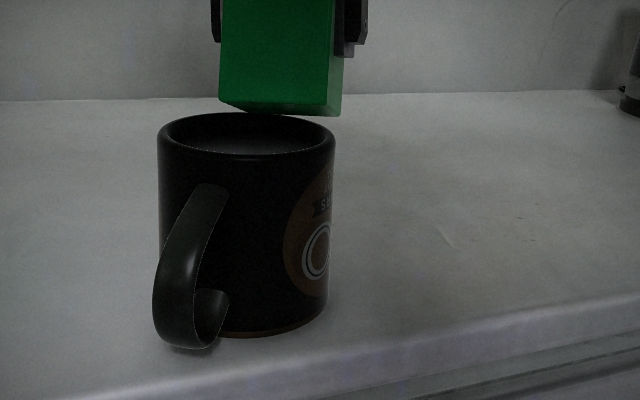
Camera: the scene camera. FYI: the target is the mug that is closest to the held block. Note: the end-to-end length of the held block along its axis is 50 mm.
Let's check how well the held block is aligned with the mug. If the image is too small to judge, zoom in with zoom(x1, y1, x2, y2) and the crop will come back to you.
zoom(100, 0, 450, 350)
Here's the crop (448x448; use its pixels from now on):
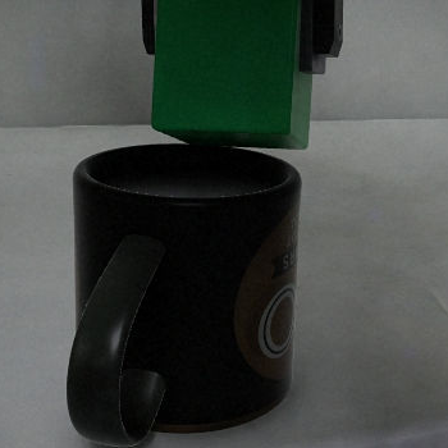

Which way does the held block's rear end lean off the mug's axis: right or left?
right

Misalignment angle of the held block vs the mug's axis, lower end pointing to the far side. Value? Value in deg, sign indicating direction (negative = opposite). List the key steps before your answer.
If it were straight, the held block would be seen about 78° from end-on
It's seen about 96° from end-on
Its rear end leans 96 - 78 = 18° to the far side, so its lower end points to the near side
So: -18

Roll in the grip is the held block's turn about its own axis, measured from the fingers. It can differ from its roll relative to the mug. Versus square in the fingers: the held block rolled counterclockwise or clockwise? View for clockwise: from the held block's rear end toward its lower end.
counterclockwise

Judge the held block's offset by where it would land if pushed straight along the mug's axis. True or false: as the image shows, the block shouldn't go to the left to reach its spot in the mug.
False

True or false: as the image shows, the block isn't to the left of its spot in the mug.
True

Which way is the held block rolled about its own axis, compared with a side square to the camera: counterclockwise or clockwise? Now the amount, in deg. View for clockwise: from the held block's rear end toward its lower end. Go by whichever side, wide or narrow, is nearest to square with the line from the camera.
14° clockwise

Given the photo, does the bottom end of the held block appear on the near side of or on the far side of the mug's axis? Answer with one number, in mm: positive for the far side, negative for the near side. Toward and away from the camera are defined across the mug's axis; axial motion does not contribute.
-5.1

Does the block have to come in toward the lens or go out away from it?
out

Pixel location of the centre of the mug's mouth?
[189, 167]

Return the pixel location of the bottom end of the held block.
[234, 140]

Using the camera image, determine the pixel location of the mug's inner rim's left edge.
[86, 164]

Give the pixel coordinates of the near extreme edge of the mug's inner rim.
[185, 196]

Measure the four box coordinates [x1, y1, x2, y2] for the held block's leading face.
[149, 129, 308, 150]

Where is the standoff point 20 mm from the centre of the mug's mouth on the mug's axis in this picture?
[189, 115]

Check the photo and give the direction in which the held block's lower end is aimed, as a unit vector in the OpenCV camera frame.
[-0.06, 1.00, 0.04]

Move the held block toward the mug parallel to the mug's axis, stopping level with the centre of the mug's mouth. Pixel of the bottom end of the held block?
[233, 172]
